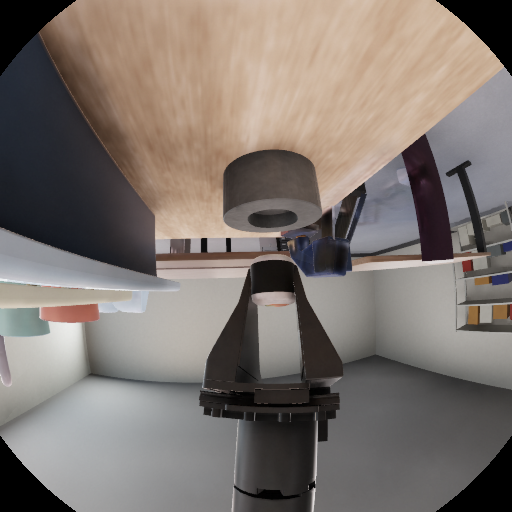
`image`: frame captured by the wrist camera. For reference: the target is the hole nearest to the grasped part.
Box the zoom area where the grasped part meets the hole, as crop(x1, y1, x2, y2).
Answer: crop(210, 180, 380, 350)
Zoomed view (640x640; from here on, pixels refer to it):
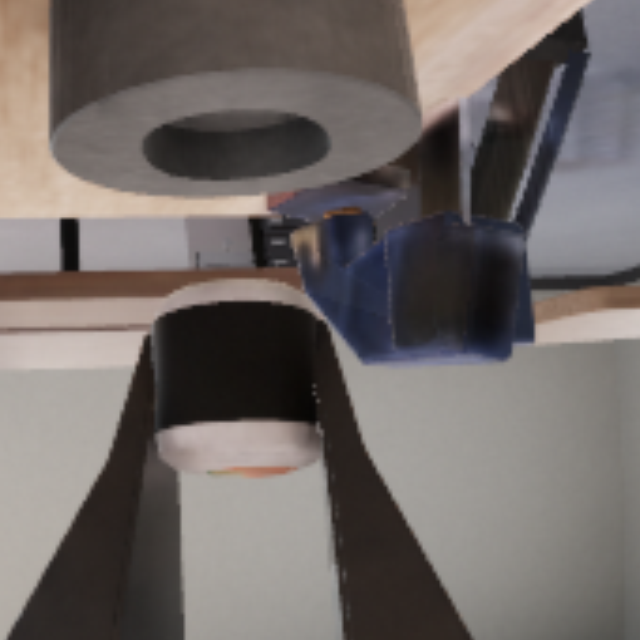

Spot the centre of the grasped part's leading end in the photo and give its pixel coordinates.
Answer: [236, 297]

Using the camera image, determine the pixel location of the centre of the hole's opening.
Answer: [237, 149]

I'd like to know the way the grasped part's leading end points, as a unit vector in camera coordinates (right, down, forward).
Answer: [-0.02, -0.94, 0.33]

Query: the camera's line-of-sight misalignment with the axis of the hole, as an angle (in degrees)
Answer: 71

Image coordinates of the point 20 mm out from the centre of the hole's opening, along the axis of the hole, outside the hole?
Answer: [244, 251]

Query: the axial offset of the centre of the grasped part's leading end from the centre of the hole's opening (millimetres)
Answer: 27

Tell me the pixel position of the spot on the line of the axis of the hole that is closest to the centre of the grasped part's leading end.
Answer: [246, 288]

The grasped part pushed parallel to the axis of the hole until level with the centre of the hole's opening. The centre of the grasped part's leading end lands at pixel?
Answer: [228, 167]

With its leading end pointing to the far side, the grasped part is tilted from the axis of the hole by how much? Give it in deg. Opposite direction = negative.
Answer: 10

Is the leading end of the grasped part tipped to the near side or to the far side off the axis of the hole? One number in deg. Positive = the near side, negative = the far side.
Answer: -10

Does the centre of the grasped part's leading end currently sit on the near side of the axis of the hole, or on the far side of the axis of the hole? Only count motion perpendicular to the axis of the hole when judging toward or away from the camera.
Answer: Far side

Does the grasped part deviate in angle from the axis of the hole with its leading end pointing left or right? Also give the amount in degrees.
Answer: 1 degree right
